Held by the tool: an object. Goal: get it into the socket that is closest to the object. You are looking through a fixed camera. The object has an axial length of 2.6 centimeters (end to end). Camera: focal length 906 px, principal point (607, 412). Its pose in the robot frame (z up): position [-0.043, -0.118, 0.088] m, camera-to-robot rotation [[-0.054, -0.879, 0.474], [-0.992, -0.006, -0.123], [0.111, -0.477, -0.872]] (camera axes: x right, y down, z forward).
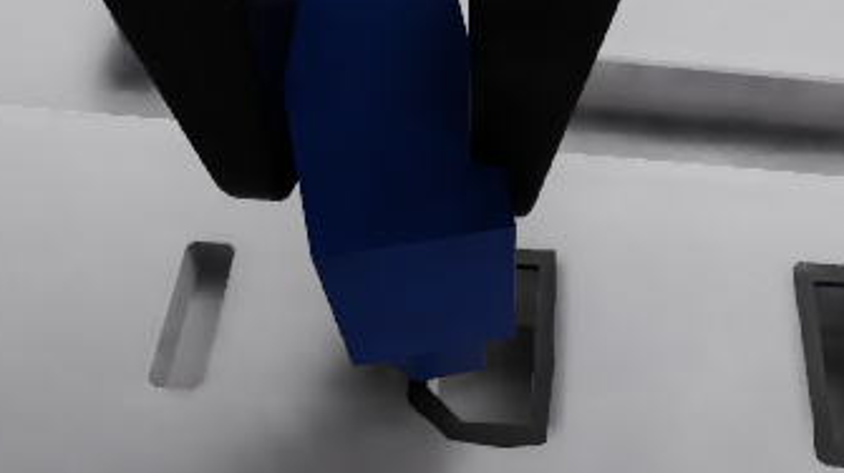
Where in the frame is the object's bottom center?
(422, 295)

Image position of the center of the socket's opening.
(484, 338)

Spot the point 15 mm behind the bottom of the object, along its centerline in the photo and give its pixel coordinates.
(404, 200)

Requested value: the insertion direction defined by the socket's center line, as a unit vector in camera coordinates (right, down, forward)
[-0.11, 0.48, 0.87]

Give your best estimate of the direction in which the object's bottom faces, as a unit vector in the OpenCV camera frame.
[-0.10, 0.36, 0.93]

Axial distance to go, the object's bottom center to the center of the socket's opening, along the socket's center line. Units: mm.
5.9 mm

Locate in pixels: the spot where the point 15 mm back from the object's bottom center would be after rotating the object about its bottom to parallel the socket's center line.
(408, 179)

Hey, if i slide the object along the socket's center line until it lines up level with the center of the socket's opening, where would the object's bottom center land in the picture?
(426, 332)

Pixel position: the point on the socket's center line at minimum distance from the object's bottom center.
(483, 302)

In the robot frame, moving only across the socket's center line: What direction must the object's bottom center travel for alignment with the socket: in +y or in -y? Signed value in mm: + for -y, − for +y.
5.5

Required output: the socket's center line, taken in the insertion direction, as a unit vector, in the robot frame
[0.00, 0.00, -1.00]

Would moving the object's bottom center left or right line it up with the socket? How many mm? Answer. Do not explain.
right, 5.4 mm

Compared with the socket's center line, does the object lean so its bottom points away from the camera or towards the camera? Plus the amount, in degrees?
away, 7°

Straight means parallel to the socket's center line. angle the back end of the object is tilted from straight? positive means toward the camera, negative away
+7°

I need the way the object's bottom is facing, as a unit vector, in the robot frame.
[0.13, -0.01, -0.99]

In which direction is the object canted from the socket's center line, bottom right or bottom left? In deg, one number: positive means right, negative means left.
1

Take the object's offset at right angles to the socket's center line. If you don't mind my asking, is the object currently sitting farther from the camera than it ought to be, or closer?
farther

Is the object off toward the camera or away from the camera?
away from the camera
